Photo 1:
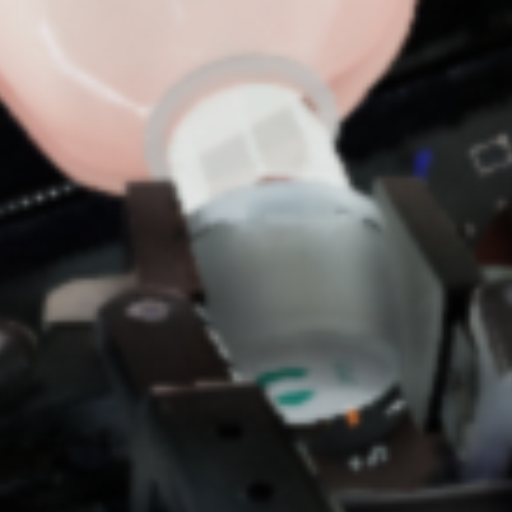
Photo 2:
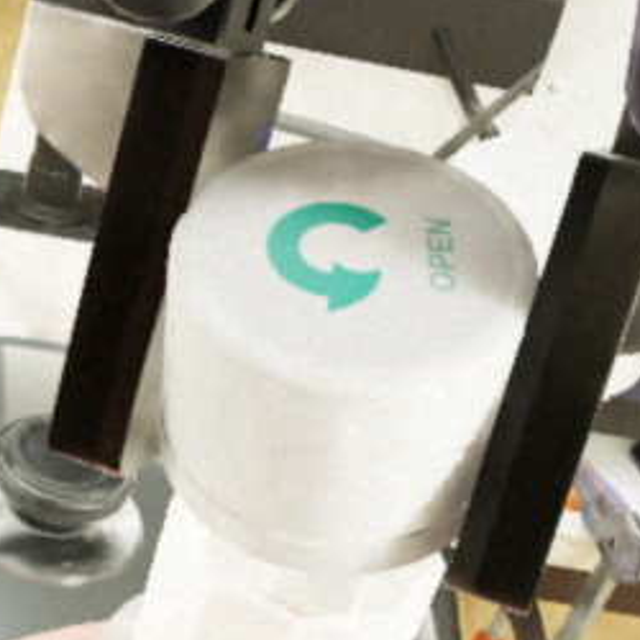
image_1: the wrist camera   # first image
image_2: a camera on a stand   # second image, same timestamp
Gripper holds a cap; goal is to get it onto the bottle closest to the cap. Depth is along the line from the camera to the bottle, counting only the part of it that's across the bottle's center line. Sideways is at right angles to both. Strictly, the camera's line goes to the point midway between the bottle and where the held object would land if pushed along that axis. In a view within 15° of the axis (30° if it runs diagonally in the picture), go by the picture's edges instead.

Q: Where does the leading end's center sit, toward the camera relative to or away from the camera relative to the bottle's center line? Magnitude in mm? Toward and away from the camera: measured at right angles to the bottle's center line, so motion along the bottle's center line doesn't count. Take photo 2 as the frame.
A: 5.4 mm away
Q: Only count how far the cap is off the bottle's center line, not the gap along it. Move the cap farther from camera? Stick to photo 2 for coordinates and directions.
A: No
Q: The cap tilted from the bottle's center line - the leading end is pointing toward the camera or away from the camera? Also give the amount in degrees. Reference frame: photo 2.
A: 13° away
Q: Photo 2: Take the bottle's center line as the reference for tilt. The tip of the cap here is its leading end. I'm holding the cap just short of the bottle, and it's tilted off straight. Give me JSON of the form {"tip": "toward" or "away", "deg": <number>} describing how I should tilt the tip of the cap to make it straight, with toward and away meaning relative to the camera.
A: {"tip": "toward", "deg": 13}
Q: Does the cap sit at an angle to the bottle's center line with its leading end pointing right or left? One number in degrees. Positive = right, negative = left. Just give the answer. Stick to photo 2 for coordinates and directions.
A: 8
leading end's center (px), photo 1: [278, 238]
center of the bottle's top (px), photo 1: [275, 232]
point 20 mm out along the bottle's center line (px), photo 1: [310, 331]
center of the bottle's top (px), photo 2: [308, 529]
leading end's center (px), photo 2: [326, 438]
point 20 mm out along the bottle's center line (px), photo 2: [372, 355]
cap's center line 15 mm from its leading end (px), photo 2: [344, 322]
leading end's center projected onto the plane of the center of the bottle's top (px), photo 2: [308, 491]
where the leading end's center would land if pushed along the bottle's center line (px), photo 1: [267, 208]
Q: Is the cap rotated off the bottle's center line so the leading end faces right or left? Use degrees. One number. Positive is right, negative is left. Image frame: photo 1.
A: 10
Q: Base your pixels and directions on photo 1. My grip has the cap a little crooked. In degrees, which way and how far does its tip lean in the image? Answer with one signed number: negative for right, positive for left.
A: -10°
